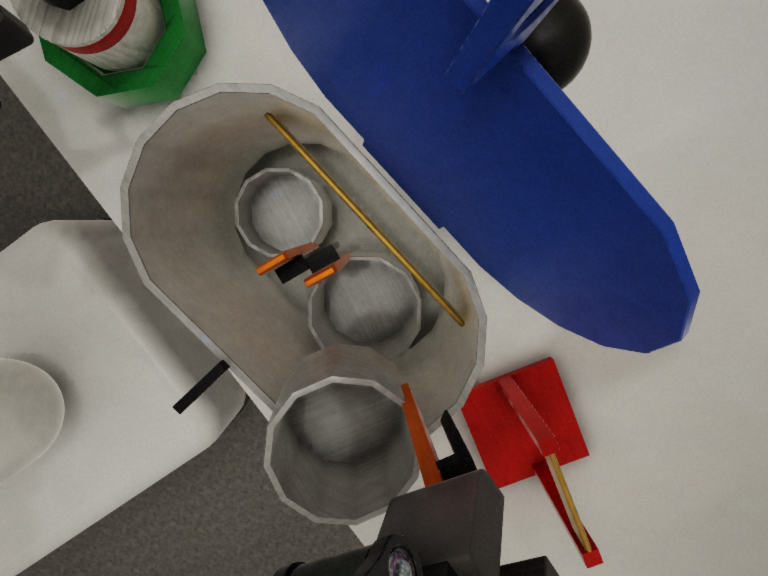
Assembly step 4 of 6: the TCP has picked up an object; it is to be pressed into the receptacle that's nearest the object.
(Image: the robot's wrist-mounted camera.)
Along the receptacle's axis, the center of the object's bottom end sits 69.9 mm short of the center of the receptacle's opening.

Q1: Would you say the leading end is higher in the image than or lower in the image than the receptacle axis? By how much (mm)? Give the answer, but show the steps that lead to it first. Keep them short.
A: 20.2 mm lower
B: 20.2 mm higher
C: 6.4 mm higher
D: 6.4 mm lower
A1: Leading end at [345, 405], receptacle at [364, 313]
Gap along the axis ≈ 69.9 mm
Pushed straight in, it lands at [359, 351]
Its miss has a component of 38.3 px toward the bottom of the picture
Scale that way ≈ 1.9 px/mm
Offset = 38.3 / 1.9 = 20.2 mm
=> A
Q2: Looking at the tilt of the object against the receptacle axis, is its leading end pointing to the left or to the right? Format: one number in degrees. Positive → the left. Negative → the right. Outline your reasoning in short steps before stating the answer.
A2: Leading end at [345, 405]
50 mm back along its center line: [343, 478]
If it were straight, that would be at [326, 480]
The difference has a component of 17.4 px to the right
At about 3.78 px/mm, that's 17.4 / 3.78 = 4.6 mm
Its tail end leans asin(4.6 / 50) = 5° that way, so its leading end points to the left
=> 5
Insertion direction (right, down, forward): [0.02, -0.15, 0.99]
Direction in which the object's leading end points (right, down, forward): [-0.07, -0.14, 0.99]
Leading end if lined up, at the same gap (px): [352, 352]
